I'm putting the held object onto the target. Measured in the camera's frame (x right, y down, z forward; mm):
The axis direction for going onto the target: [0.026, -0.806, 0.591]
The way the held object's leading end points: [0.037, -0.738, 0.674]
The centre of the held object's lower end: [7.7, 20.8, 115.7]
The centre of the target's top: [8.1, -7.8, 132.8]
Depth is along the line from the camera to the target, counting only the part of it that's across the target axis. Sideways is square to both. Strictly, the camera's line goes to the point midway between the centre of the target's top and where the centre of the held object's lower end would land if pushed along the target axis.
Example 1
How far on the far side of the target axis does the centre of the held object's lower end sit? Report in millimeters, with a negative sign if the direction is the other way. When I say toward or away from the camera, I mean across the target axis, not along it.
3
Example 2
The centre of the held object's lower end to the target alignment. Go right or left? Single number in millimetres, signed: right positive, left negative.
0
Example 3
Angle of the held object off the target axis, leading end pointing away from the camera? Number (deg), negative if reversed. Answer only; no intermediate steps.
6
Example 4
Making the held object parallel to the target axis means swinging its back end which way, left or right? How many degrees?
0°
